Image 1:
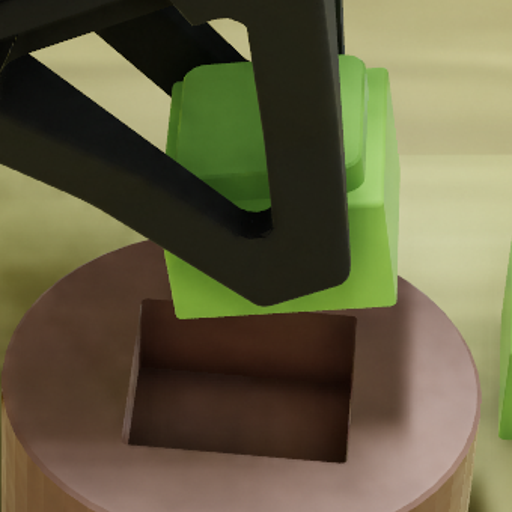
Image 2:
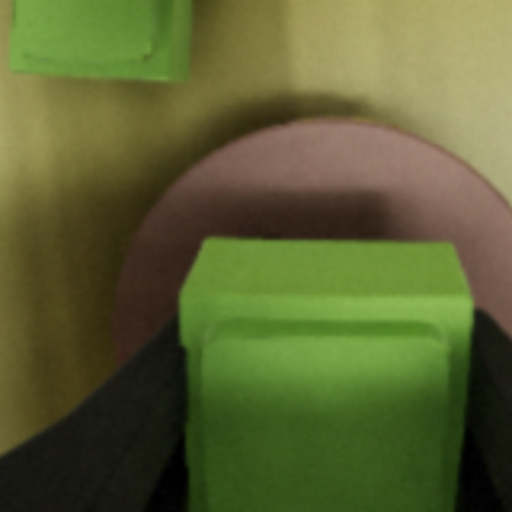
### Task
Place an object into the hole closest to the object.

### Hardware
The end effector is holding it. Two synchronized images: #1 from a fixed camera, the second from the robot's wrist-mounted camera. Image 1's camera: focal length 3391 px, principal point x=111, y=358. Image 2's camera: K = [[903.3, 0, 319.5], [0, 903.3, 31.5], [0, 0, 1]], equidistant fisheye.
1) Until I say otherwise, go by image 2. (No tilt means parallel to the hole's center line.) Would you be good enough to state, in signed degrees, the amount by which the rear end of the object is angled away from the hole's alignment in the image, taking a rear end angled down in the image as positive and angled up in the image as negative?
+10°

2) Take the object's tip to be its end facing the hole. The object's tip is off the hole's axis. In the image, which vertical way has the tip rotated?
Up

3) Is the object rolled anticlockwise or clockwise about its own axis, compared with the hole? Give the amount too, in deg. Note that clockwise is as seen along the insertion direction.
1 degree anticlockwise

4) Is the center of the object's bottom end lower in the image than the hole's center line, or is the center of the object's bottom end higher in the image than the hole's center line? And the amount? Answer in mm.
5.8 mm higher

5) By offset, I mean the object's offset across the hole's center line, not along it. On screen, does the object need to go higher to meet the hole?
No

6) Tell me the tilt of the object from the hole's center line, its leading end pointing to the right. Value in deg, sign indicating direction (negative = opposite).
-1
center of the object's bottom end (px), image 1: x=290, y=242
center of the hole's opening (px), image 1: x=241, y=378
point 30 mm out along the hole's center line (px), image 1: x=252, y=225
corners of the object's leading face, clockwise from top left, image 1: x=189, y=181, x=400, y=167, x=396, y=307, x=175, y=320
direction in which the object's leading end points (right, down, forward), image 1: [0.15, 0.74, 0.65]
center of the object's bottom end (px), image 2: x=327, y=353
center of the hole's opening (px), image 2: x=331, y=342
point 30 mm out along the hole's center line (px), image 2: x=326, y=400
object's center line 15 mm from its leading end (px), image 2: x=324, y=407
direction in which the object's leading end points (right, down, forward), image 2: [0.03, -0.09, 1.00]
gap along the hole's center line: 27.2 mm
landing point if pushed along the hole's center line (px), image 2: x=331, y=308
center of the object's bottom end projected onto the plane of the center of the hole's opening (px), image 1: x=279, y=381
